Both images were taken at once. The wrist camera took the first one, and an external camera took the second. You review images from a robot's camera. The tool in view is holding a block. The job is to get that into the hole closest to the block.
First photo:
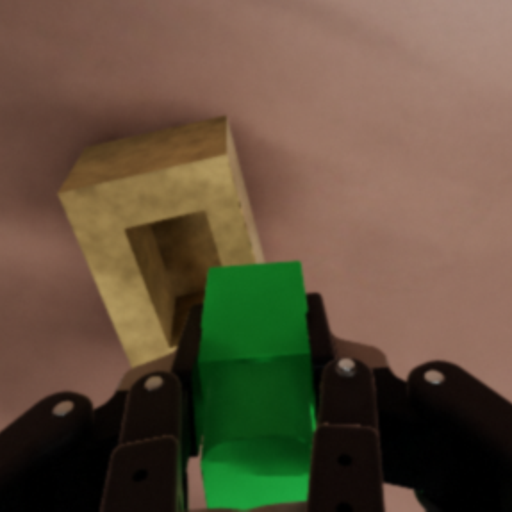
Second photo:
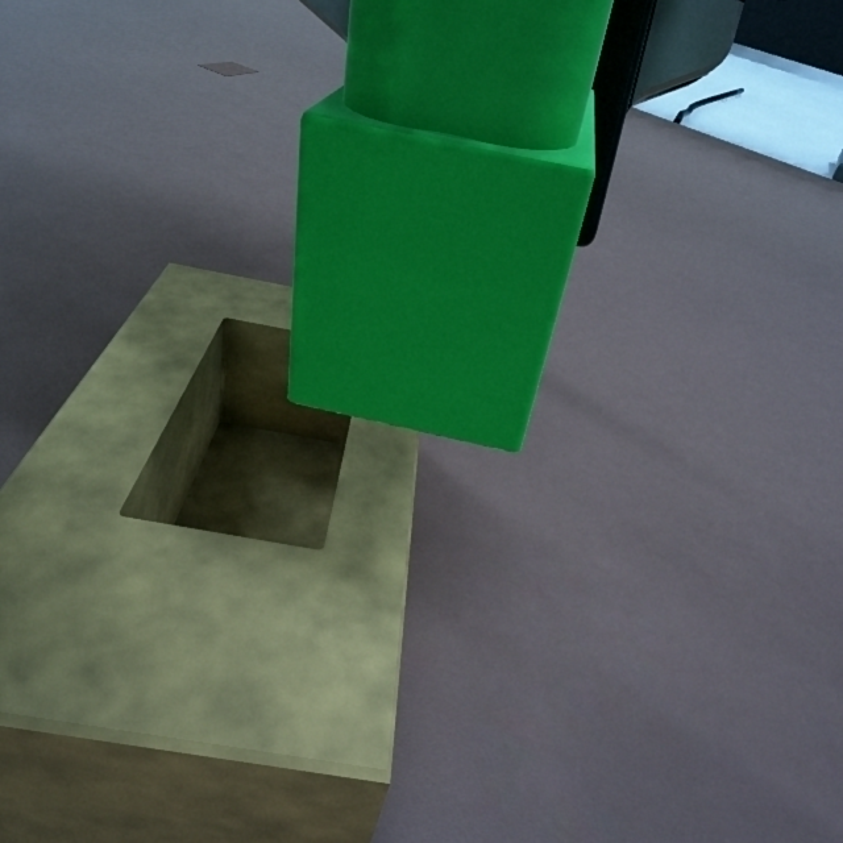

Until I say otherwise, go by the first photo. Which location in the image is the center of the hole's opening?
(186, 282)
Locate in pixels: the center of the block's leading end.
(261, 335)
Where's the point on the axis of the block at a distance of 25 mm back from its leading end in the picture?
(262, 402)
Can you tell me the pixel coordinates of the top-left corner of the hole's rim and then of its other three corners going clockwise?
(123, 228), (205, 209), (241, 330), (169, 348)
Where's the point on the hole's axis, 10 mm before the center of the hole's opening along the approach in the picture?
(184, 301)
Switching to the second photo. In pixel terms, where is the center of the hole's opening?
(265, 414)
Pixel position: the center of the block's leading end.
(441, 323)
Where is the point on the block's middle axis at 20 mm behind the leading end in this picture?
(461, 204)
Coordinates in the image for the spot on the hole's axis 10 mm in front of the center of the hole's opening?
(269, 370)
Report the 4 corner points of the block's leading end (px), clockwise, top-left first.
(390, 237), (545, 269), (519, 456), (285, 403)
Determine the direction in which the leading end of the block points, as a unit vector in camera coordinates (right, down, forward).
[-0.14, 0.81, 0.57]
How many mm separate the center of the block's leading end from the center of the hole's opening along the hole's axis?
29 mm
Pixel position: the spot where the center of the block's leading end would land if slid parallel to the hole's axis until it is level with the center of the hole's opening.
(408, 458)
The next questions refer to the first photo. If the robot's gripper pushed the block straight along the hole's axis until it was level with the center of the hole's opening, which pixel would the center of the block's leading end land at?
(255, 277)
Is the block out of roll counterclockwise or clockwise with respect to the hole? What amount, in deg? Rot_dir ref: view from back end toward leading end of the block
8 deg clockwise
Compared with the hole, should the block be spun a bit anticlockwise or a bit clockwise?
anticlockwise
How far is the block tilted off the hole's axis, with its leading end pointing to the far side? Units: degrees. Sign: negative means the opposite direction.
1
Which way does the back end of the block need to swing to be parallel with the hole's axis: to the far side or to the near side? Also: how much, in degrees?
1 deg to the far side
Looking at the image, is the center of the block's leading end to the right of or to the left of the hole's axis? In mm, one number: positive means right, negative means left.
29
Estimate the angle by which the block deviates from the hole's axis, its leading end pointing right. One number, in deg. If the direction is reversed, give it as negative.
3
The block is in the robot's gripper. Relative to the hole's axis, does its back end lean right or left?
Left
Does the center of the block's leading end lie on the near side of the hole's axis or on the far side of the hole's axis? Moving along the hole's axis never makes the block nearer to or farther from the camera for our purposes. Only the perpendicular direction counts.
Near side
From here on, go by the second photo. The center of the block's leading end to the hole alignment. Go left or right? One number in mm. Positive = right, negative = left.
-28
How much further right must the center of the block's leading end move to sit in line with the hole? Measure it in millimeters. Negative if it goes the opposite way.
-28
